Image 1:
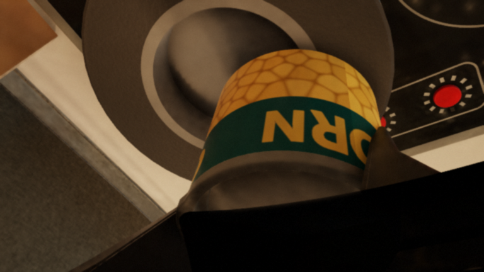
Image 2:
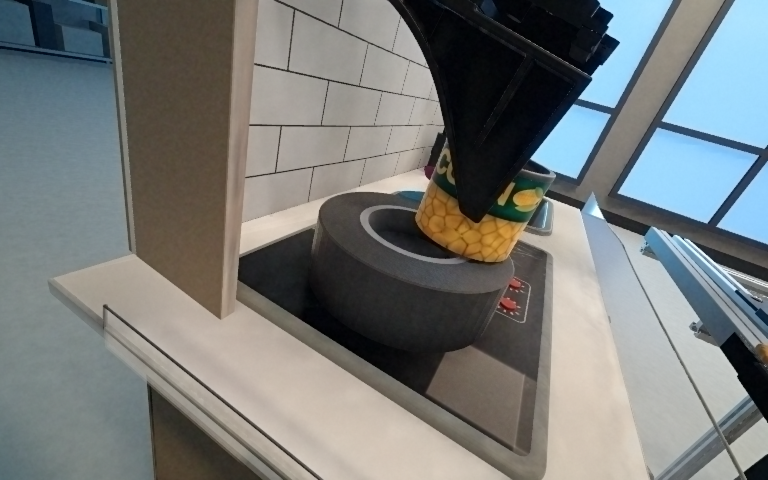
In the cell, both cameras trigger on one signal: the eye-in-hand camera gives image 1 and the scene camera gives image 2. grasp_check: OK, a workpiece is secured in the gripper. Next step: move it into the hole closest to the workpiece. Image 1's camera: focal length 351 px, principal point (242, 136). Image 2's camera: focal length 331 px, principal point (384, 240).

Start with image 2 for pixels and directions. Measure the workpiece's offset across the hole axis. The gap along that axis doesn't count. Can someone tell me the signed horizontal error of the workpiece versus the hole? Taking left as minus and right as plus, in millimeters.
+26.9 mm

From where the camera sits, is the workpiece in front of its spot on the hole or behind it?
behind

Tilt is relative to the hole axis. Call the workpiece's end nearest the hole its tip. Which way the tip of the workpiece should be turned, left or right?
It should be turned to the right.
